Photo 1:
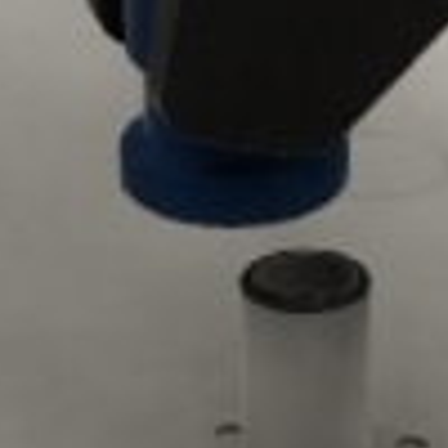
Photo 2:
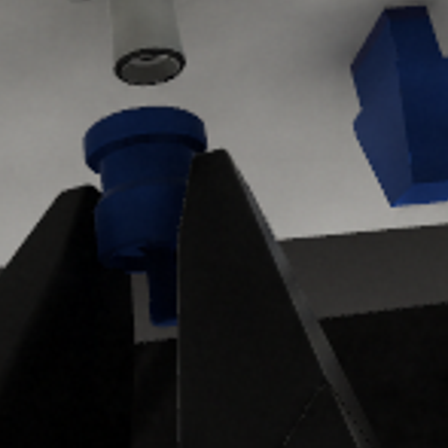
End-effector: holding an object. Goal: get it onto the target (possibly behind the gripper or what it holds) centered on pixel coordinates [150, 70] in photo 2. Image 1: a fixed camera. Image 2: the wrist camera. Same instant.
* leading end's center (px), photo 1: (235, 182)
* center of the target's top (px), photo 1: (305, 275)
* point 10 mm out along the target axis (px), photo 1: (304, 130)
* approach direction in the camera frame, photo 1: [0.00, 0.93, 0.37]
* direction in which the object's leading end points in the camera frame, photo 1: [-0.01, 0.93, 0.37]
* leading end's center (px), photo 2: (143, 131)
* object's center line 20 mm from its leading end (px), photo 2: (164, 302)
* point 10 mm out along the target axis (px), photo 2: (161, 149)
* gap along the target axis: 6 mm
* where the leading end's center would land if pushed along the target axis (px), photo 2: (138, 89)
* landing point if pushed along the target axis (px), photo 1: (236, 262)
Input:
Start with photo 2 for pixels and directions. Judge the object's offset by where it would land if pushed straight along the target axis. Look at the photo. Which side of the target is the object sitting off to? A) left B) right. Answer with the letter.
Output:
A
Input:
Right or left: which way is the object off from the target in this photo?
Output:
It's off to the left.
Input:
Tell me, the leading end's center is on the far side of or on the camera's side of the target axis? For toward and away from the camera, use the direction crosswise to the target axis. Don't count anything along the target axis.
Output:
far side
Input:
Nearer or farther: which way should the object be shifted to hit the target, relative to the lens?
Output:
Nearer
